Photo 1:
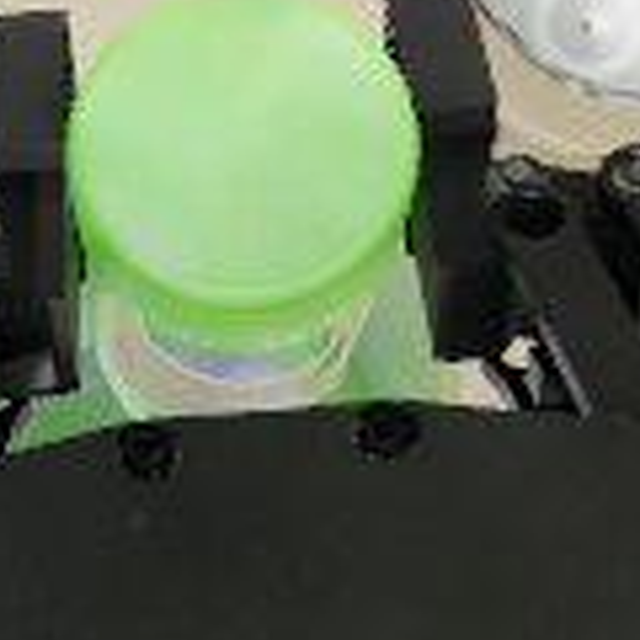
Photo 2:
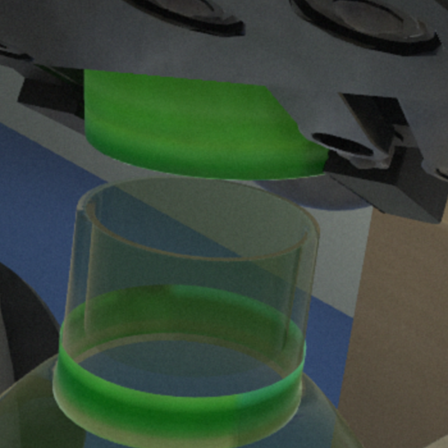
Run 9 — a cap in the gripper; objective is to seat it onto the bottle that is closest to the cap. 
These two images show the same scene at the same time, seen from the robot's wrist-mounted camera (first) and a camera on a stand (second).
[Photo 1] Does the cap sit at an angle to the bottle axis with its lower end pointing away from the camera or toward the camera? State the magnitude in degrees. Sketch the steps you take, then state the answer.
If it were straight, the cap would be seen about 19° from end-on
It's seen about 16° from end-on
Its back end leans 19 - 16 = 3° toward the camera, so its lower end points away from the camera
So: 3° away

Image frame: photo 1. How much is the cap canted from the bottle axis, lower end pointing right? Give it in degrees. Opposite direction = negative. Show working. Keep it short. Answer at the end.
Lower end at (241, 196)
10 mm back along its center line: (238, 164)
If it were straight, that would be at (248, 160)
The difference has a component of 8.8 px left
At about 11.56 px/mm, that's 8.8 / 11.56 = 0.8 mm
Its back end leans asin(0.8 / 10) = 5° that way, so its lower end points right
So: +5

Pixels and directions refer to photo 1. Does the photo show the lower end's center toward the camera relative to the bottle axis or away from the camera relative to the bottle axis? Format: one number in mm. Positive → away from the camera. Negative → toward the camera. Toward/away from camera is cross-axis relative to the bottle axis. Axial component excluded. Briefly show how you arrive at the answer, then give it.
Photo 1: lower end at (241, 196), bottle at (242, 271)
Photo 2: lower end at (235, 138), bottle at (202, 215)
Let g be the gap along the axis, d the offset away from photo 1's camera, and s the offset to the right in photo 1
s ≈ -1.8 mm
In photo 1 it looks 6.7 mm out along the axis: 0.29 g + 0.96 d + 0.02 s = 6.7
In photo 2 it looks 8.7 mm out along the axis: 0.93 g + 0.24 d - 0.27 s = 8.7
Solving: g = 7.6 mm, d = 4.7 mm
So: +4.7

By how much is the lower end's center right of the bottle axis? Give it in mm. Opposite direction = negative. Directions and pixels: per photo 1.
-1.8
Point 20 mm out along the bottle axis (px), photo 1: (259, 206)
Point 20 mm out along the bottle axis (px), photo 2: (223, 28)
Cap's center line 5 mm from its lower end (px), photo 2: (236, 92)
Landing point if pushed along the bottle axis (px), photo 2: (227, 203)
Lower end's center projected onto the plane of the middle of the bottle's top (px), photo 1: (235, 221)
